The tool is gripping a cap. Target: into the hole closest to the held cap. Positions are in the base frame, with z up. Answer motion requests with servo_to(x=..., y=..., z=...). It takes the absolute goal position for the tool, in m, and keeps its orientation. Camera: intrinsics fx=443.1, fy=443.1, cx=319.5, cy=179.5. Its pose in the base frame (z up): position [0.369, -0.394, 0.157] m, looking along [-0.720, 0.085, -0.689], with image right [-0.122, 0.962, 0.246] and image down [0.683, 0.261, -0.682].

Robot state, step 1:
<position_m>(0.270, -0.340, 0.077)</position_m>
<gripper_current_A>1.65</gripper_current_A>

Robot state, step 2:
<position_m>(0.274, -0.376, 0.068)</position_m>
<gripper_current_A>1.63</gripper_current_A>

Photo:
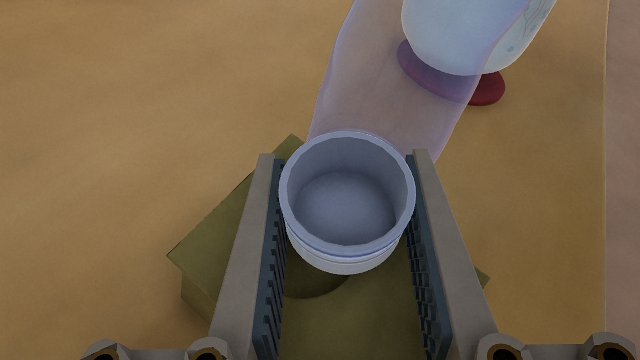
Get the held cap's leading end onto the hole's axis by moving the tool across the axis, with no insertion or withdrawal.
servo_to(x=0.277, y=-0.387, z=0.065)
